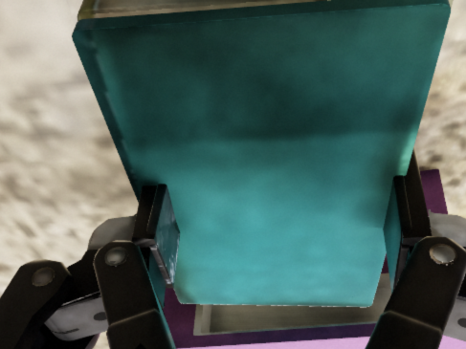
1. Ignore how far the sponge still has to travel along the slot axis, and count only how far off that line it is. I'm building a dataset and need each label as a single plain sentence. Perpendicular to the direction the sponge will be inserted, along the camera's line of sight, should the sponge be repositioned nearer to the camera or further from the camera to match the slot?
It should be repositioned nearer to the camera.
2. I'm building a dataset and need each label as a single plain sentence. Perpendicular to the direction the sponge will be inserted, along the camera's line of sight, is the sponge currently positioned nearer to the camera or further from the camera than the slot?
It is positioned further from the camera.
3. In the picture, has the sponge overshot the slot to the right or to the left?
It has overshot to the left.
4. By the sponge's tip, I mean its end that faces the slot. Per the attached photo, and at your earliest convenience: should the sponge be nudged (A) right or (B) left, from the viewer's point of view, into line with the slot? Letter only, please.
A
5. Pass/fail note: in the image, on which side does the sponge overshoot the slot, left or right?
Left
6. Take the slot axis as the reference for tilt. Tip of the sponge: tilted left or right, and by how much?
Left by 10°
